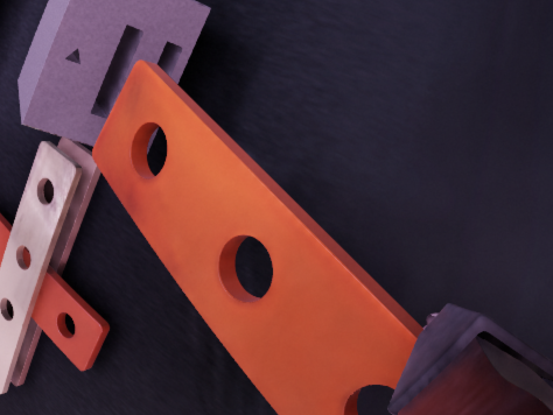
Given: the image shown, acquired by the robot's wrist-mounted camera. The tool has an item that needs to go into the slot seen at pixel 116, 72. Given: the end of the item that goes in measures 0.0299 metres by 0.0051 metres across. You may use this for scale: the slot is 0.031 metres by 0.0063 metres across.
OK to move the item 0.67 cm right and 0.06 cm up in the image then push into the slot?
No. Swing the item's rear end 12° left and 18° up in the image, pivoting on its leading end. Then make that move, and guide it straight in.
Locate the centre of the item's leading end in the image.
[120, 108]
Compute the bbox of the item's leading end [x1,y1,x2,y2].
[89, 56, 153, 155]
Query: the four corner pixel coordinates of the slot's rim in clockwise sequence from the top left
[126, 24], [144, 31], [107, 119], [90, 113]
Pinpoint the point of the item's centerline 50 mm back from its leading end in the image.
[237, 253]
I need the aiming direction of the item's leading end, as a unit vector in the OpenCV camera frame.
[-0.55, -0.55, 0.63]
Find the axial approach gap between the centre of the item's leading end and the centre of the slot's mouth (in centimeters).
3.43 cm
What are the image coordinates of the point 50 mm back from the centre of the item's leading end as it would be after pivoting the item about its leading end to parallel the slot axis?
[192, 202]
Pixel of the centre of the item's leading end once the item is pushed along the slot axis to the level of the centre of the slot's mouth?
[96, 76]
